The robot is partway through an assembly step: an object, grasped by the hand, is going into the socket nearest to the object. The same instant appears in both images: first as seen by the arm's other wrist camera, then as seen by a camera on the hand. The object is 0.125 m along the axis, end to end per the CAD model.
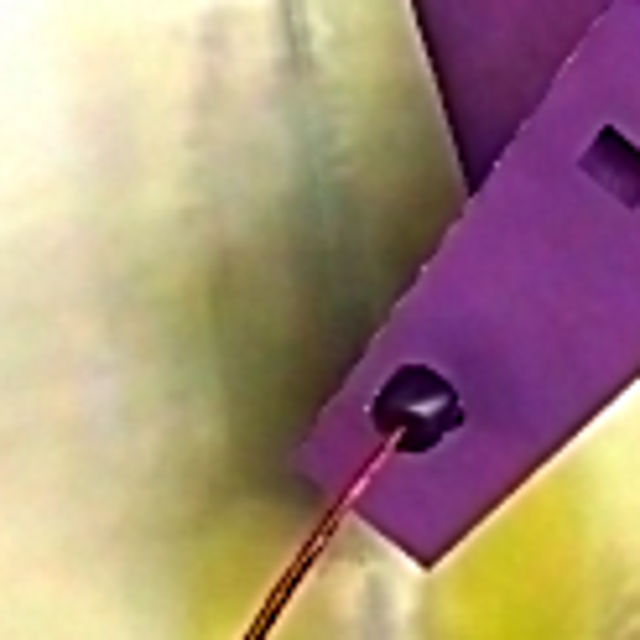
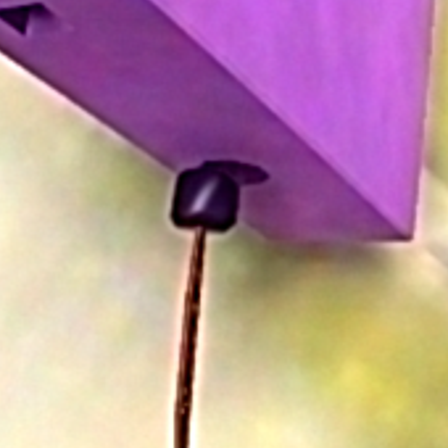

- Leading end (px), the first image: (427, 385)
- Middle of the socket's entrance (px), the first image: (426, 401)
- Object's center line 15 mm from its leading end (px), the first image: (330, 523)
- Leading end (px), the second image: (205, 175)
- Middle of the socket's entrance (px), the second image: (235, 173)
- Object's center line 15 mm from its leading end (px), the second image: (193, 334)
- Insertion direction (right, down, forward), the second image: [0.14, -0.98, 0.12]
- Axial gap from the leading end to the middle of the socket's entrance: 2 mm
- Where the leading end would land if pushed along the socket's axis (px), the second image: (208, 158)
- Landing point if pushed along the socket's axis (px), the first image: (437, 372)
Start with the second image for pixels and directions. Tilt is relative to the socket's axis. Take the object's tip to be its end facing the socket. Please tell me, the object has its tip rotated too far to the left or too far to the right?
Too far to the left.
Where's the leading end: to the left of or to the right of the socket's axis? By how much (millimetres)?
3 mm left
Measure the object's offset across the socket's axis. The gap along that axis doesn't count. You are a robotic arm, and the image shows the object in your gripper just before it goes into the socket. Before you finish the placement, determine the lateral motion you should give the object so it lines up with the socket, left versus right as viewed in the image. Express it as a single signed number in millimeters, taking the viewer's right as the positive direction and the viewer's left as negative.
+3 mm
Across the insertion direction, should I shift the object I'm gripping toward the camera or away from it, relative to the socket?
I should shift it away from the camera.
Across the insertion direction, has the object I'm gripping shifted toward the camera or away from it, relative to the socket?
It has shifted toward the camera.
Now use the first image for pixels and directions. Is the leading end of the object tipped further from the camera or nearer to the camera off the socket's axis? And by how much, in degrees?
1° nearer
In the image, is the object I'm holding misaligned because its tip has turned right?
No
